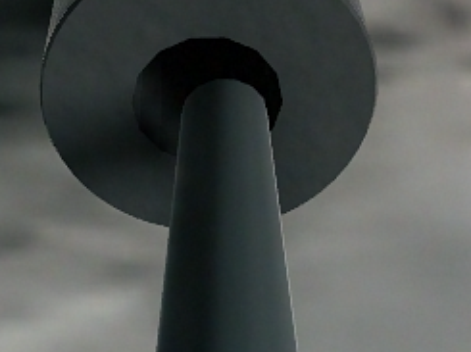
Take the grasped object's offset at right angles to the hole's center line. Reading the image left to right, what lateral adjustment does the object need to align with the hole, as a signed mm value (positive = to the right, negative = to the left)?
-2 mm
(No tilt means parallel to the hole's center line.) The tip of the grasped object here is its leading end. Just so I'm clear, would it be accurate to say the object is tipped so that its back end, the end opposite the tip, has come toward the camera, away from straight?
No
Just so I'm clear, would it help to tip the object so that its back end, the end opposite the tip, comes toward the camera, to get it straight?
Yes
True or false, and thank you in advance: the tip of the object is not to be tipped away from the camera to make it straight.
False
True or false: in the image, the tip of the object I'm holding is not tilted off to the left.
True
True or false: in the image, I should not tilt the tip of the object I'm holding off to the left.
False
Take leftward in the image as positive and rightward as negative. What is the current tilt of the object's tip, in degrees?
-2°
